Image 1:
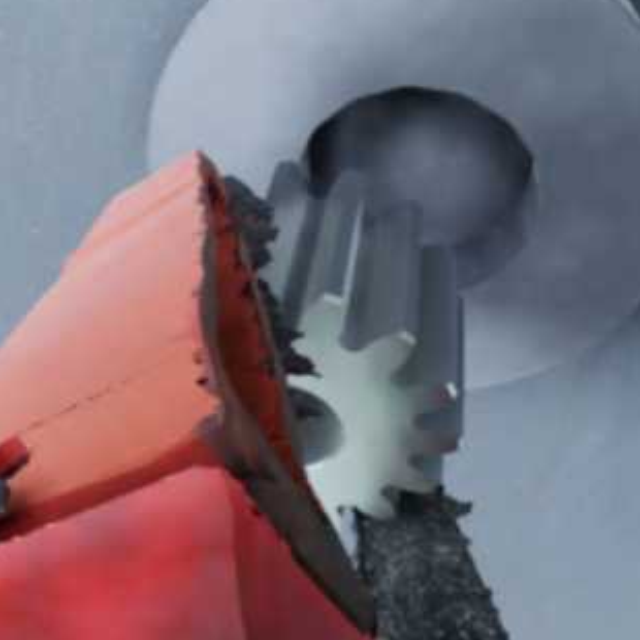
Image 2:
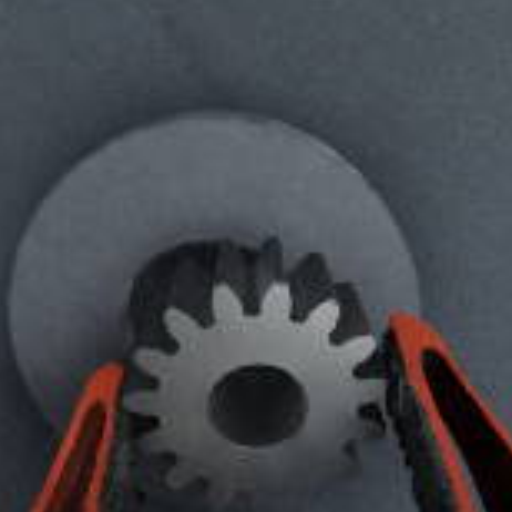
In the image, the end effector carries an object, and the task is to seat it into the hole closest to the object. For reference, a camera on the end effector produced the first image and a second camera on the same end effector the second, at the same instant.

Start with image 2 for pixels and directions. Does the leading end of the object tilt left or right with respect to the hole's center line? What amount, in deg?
Left, 1°
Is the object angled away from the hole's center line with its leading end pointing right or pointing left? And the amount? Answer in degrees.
Left, 1°
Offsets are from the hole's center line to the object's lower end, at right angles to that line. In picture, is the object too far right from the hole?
Yes
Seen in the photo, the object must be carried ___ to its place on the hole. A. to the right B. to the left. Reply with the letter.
B
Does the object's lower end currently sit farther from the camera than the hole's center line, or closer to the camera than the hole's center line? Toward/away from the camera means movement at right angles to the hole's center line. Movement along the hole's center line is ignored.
Closer
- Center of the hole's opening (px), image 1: (416, 200)
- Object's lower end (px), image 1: (309, 293)
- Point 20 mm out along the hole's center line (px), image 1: (411, 271)
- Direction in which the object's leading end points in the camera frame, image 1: [0.23, -0.58, 0.78]
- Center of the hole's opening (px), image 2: (211, 331)
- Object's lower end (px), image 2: (255, 344)
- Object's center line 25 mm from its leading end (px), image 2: (257, 407)
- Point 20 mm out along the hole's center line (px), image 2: (205, 365)
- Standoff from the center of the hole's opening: 34 mm
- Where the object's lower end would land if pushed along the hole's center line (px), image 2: (255, 288)
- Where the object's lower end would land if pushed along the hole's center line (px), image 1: (339, 167)
